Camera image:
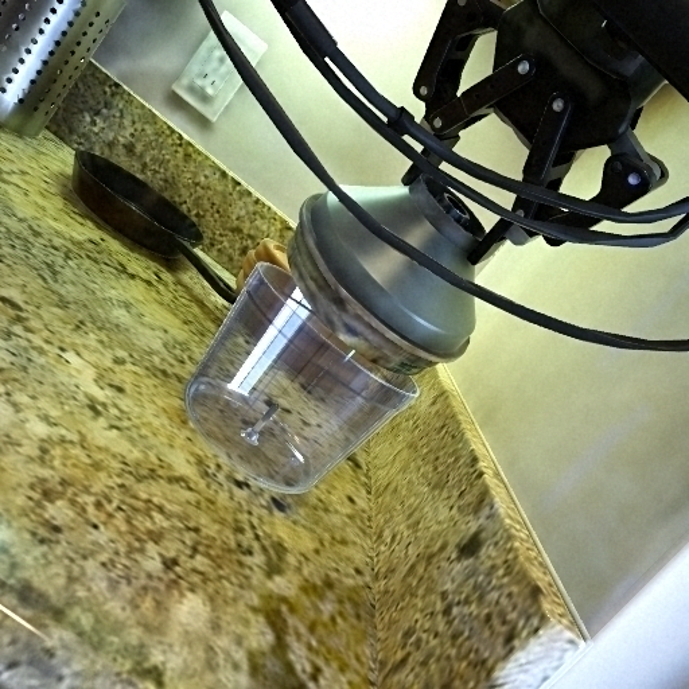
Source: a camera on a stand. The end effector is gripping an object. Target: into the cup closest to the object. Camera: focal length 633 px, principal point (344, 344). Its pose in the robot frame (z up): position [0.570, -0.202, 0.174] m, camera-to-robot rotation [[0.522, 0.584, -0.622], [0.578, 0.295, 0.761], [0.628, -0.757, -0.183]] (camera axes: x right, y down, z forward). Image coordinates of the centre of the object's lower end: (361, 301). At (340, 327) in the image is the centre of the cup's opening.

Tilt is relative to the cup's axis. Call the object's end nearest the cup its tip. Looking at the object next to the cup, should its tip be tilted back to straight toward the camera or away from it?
Its tip should be tilted back toward the camera.
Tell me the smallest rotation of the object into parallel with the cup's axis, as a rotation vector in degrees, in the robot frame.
[-10, -15, 0]
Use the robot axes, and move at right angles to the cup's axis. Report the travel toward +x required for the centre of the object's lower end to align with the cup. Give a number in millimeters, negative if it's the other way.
-0.1
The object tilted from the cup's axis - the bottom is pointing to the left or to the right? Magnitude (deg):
5° left
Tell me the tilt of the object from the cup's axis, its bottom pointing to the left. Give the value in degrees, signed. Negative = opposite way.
5
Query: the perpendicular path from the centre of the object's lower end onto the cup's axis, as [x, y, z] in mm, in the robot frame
[-0.1, 0.5, 0.0]
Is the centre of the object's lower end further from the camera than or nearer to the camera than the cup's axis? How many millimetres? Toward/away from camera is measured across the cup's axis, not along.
Hard to tell from this view: probably between 18.0 mm nearer and 4.0 mm further. A closer look or another angle would help.
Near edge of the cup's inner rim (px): (327, 342)
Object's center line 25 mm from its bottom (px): (387, 275)
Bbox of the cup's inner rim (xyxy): [259, 264, 415, 394]
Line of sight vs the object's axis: 66°
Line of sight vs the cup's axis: 80°
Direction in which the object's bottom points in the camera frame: [-0.64, 0.62, 0.46]
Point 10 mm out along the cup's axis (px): (349, 316)
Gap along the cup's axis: 22.5 mm
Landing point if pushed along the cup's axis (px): (339, 327)
